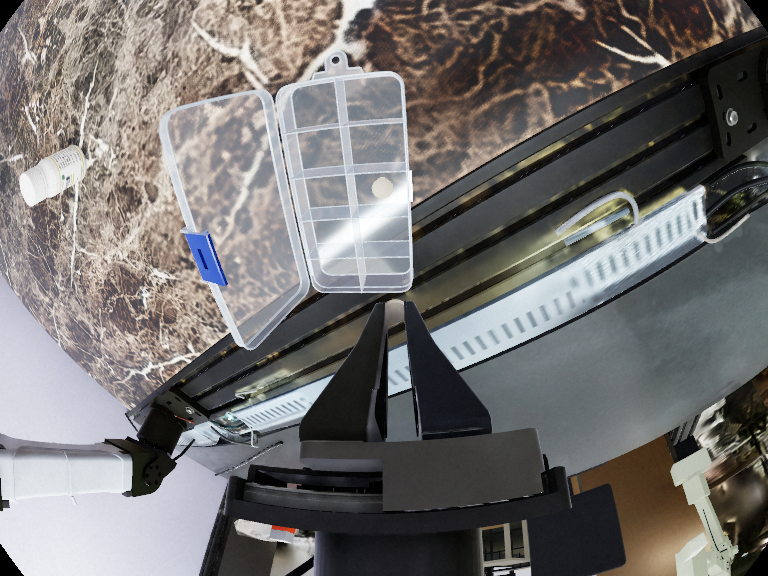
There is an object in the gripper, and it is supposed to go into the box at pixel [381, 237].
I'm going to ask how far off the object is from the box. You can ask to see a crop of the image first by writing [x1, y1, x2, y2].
[330, 200, 490, 360]
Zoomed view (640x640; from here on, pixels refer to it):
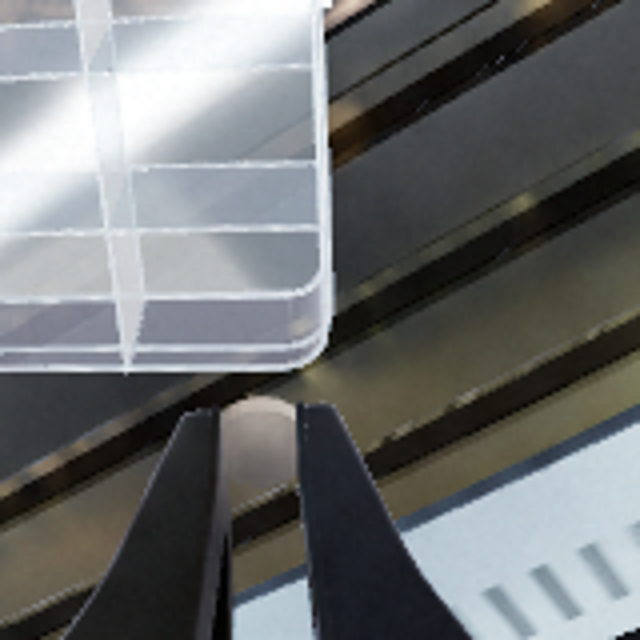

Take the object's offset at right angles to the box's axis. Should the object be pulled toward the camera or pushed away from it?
pulled

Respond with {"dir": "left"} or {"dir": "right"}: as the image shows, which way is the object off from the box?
{"dir": "right"}
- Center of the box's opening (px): [207, 151]
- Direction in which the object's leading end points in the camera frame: [0.00, -0.59, 0.81]
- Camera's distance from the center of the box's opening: 17.5 cm
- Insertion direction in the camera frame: [0.09, -0.59, 0.80]
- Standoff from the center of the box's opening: 36 mm
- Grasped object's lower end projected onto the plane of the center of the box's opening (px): [274, 268]
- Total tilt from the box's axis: 5°
